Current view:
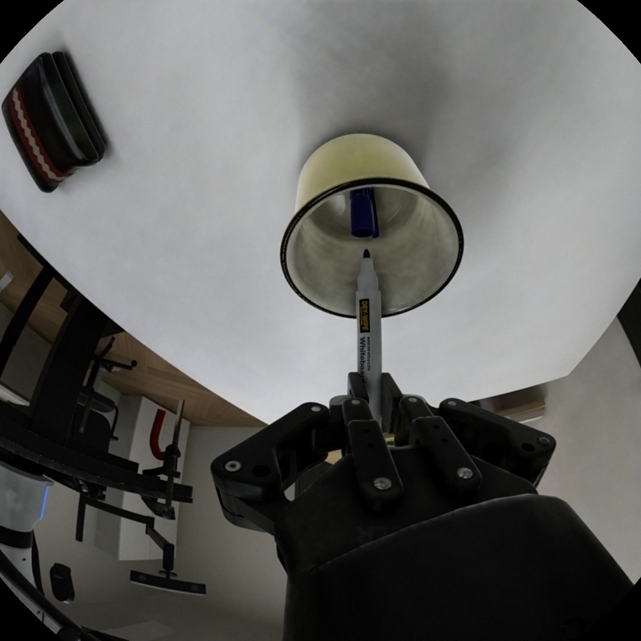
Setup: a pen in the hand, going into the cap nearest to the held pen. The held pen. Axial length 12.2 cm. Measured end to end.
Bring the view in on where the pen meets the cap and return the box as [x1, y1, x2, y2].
[320, 200, 420, 300]
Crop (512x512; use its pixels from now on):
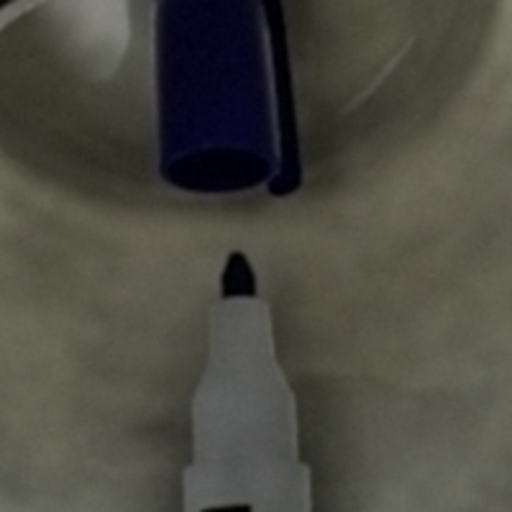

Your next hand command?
It's lined up and straight, so guide it straight in.

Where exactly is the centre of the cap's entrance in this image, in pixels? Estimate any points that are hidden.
(219,170)

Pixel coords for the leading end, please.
(236,251)

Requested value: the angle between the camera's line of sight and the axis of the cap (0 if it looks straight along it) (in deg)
65°

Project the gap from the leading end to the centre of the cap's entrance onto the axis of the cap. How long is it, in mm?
10.5 mm

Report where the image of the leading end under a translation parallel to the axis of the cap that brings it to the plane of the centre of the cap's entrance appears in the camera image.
(232,175)

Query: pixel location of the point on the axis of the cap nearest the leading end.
(223,246)
